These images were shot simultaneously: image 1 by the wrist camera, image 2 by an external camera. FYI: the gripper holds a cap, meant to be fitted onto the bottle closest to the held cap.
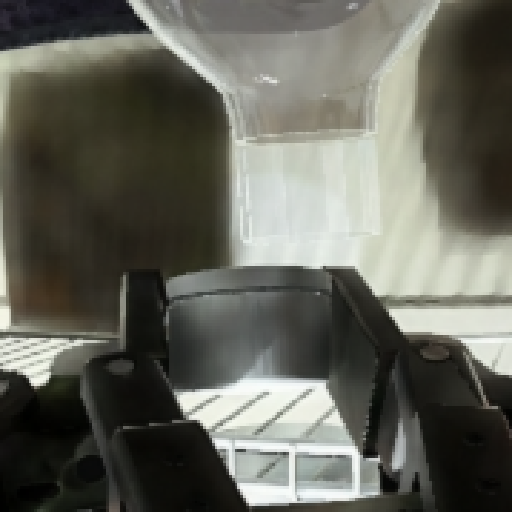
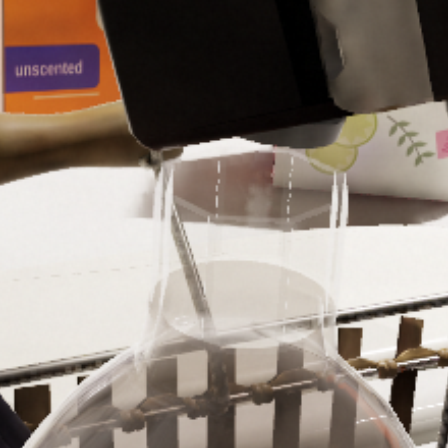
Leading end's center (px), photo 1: [247, 280]
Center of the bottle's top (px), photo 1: [310, 237]
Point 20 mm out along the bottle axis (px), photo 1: [316, 344]
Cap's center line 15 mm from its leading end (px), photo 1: [251, 359]
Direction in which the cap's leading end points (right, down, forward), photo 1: [-0.03, -0.95, 0.30]
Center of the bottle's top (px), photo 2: [252, 181]
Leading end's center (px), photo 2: [232, 98]
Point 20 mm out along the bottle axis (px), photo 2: [263, 37]
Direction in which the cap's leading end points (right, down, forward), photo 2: [-0.38, 0.89, 0.24]
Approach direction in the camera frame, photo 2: [-0.12, 0.94, 0.31]
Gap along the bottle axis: 7 mm
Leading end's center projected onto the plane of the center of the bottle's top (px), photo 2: [228, 147]
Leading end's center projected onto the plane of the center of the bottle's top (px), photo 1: [245, 240]
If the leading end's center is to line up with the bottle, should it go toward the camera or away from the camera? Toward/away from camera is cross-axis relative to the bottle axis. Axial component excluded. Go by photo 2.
Toward
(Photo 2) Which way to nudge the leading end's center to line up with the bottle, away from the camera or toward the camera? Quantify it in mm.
12 mm toward
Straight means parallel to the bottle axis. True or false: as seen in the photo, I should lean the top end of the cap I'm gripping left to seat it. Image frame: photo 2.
True
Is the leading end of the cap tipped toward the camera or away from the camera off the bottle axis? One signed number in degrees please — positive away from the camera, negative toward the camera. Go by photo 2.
0
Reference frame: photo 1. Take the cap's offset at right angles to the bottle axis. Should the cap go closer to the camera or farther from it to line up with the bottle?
Closer
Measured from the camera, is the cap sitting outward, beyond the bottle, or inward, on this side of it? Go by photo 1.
Outward
